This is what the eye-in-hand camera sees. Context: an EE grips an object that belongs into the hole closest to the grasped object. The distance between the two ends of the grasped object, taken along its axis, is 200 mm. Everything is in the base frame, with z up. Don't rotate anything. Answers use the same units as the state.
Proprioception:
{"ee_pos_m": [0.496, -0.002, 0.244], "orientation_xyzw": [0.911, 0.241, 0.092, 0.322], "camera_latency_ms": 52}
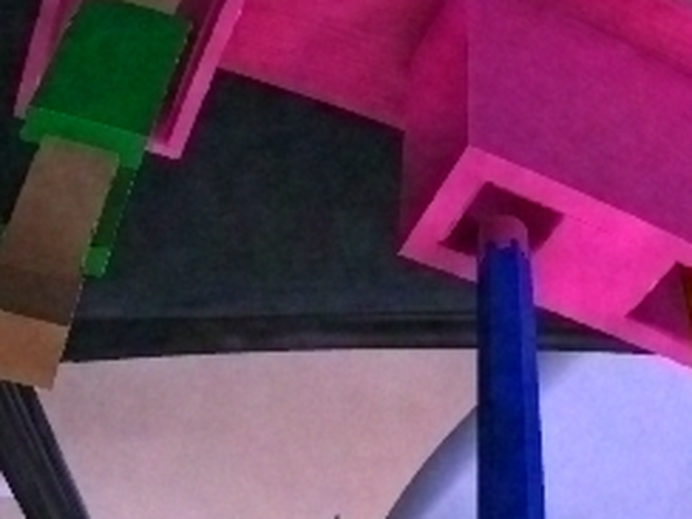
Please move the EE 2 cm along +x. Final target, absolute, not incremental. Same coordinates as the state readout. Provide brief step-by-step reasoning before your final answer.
Now at [0.496, -0.002, 0.244]
Move by [0.020, 0.000, 0.000]
x: 0.496 + 0.020 = 0.516
y: -0.002 + 0.000 = -0.002
z: 0.244 + 0.000 = 0.244
Answer: [0.516, -0.002, 0.244]
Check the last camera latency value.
52 ms
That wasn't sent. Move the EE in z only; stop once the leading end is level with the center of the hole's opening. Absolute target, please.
[0.496, -0.002, 0.243]
